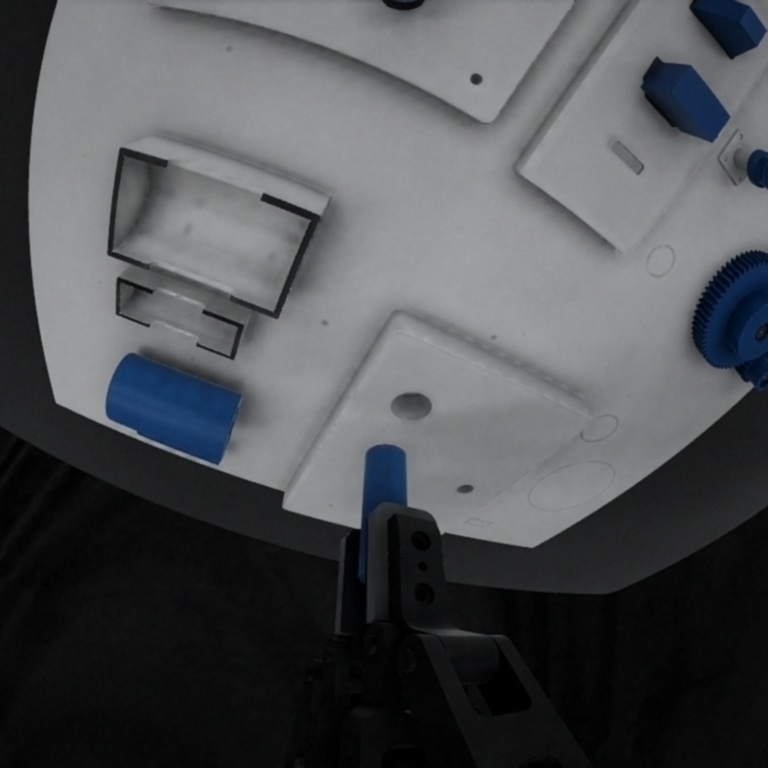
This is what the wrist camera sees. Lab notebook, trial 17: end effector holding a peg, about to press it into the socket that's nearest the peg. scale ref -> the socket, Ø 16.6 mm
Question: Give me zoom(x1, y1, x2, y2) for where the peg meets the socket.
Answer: zoom(320, 350, 470, 500)
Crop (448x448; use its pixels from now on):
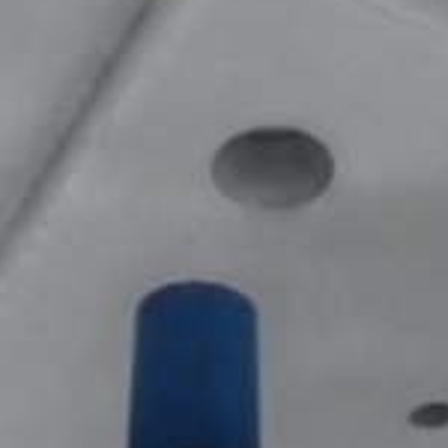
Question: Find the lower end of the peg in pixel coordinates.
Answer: [196, 316]
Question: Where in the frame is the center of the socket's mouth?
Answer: [272, 171]
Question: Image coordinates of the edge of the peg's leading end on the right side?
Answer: [258, 315]
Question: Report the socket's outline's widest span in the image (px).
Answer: 122
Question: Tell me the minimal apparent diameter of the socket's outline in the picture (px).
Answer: 82
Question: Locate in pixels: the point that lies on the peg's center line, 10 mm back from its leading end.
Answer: [195, 381]
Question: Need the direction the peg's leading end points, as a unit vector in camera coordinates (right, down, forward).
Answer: [0.02, -0.68, 0.73]
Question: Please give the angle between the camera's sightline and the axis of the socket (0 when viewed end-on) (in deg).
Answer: 47
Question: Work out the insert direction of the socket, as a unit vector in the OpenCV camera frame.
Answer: [0.02, -0.69, 0.72]
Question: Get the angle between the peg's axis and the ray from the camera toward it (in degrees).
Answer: 54
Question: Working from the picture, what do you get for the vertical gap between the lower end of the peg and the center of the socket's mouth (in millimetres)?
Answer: 20.7
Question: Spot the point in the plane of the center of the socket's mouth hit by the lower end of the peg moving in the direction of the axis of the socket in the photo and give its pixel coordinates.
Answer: [199, 196]
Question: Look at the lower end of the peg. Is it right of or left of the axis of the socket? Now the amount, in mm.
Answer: 10.2 mm left
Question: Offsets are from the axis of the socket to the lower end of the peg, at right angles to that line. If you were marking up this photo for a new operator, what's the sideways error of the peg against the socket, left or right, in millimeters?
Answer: Left, 10.2 mm
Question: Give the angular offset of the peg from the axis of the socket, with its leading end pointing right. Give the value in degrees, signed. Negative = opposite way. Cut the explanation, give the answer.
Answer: -1
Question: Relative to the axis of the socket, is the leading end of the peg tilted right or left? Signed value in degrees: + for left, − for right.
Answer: 1
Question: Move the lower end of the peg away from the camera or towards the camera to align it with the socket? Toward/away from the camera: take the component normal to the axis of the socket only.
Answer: Towards
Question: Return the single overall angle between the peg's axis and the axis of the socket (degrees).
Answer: 1
